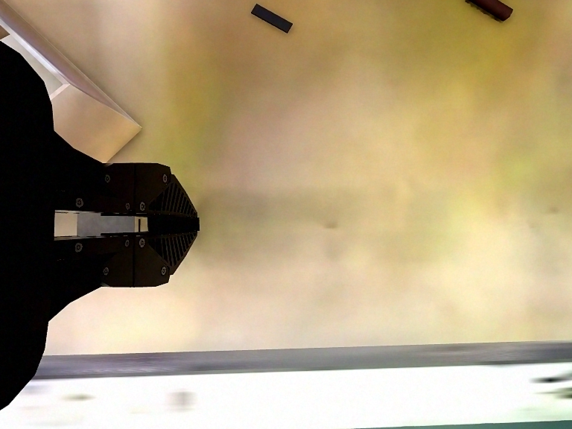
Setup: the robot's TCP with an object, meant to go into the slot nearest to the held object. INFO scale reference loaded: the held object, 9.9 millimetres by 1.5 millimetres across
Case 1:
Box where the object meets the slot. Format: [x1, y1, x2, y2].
[90, 170, 190, 270]
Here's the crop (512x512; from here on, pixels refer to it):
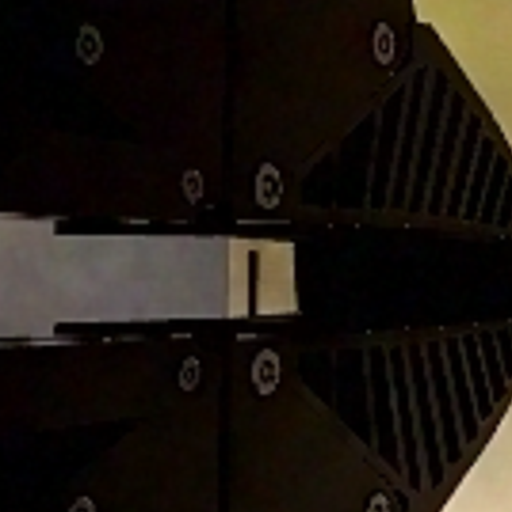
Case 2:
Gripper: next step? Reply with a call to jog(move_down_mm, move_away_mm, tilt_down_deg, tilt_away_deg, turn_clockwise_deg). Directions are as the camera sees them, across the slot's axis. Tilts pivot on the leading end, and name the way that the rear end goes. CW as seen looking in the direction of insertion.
jog(2.6, -2.4, -1, 1, 11)
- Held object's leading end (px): (296, 276)
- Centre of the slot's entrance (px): (252, 295)
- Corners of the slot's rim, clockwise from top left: (248, 257), (257, 257), (256, 333), (247, 333)
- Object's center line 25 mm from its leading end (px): (470, 276)
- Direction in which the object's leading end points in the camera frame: [-1.00, 0.00, -0.01]
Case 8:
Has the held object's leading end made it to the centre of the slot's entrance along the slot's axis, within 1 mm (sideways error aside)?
No
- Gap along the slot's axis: 5.0 mm
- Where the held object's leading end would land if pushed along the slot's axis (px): (260, 277)
